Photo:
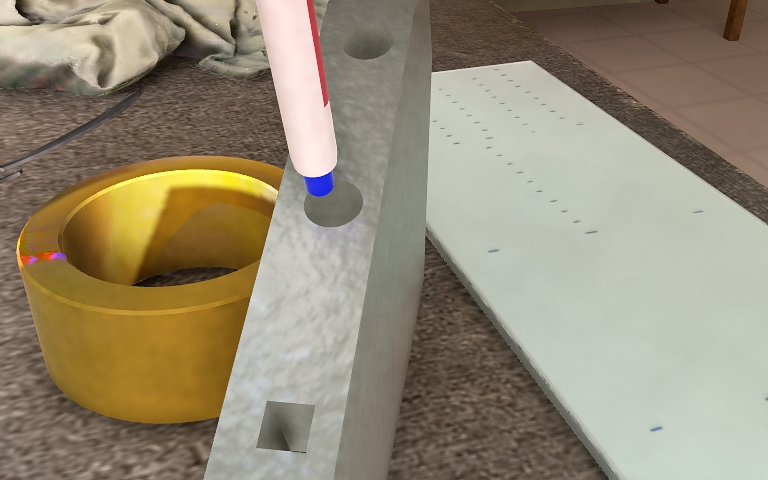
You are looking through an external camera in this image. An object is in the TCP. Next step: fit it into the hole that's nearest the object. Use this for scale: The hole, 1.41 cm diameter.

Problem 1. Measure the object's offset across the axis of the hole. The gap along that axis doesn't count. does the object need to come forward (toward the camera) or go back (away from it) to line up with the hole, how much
forward, 3.1 mm

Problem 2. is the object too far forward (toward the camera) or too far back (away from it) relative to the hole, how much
too far back, 3.1 mm

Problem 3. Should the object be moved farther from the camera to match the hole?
No

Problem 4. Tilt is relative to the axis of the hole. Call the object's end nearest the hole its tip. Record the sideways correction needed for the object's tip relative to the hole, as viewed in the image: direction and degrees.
Right, 2°

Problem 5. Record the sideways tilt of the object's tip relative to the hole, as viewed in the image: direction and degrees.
Left, 2°

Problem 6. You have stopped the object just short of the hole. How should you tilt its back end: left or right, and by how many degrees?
Left, 2°

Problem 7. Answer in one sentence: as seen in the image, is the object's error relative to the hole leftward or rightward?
Its error is leftward.

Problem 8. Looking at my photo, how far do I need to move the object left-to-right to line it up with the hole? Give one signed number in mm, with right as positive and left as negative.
+2.1 mm

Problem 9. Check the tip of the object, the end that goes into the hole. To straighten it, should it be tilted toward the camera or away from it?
Away from it

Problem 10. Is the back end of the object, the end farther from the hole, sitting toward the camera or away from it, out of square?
Away from it
